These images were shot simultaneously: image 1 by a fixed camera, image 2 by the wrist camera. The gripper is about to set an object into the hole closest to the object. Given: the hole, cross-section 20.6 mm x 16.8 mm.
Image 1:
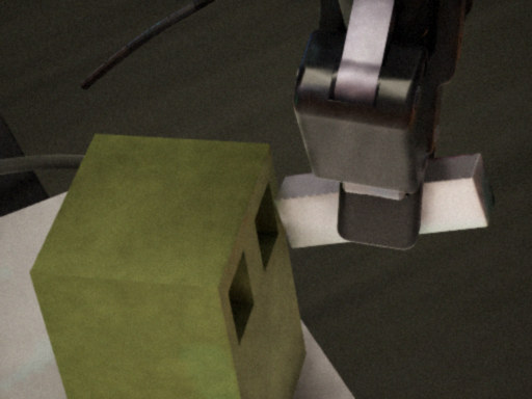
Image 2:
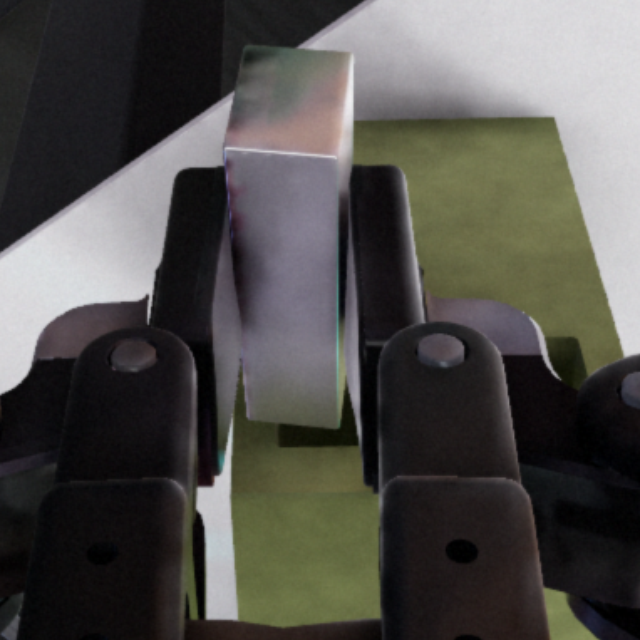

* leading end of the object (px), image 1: (287, 212)
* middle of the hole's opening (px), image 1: (266, 226)
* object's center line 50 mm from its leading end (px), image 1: (455, 192)
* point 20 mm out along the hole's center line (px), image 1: (335, 231)
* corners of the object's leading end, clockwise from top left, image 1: (284, 175), (302, 223), (290, 249), (272, 200)
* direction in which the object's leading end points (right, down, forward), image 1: [-0.91, 0.11, 0.40]
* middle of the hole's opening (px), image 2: (333, 391)
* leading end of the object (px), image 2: (300, 374)
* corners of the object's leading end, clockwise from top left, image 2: (263, 320), (351, 329), (339, 432), (246, 421)
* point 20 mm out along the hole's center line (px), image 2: (332, 287)
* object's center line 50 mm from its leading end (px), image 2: (290, 145)
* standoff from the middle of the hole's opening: 0.52 cm
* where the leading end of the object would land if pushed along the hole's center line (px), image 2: (301, 400)
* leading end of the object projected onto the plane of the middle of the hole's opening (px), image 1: (269, 211)

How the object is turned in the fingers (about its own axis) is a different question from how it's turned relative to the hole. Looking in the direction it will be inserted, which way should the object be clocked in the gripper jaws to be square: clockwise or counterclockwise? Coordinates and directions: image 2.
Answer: Counterclockwise

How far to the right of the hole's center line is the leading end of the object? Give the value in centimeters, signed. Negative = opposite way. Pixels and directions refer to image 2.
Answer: -0.46

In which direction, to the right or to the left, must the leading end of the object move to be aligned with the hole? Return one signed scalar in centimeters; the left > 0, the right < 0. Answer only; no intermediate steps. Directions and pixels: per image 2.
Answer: -0.46

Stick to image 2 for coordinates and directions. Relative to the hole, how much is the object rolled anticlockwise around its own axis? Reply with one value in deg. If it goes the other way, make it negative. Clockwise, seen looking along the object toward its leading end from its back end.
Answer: -8.5

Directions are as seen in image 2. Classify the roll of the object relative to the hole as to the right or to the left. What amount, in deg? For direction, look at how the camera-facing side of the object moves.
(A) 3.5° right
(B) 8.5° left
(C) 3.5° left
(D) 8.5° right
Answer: B

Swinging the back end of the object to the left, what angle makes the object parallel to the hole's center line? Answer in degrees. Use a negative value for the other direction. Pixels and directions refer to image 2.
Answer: -0.4

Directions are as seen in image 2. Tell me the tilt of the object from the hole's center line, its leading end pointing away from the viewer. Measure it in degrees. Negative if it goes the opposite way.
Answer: 12.9

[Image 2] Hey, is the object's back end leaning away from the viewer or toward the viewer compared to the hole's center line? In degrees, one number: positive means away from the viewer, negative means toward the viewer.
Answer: -12.9

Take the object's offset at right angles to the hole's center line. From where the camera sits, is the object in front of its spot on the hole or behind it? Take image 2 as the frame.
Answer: in front

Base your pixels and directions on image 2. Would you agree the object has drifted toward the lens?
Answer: Yes
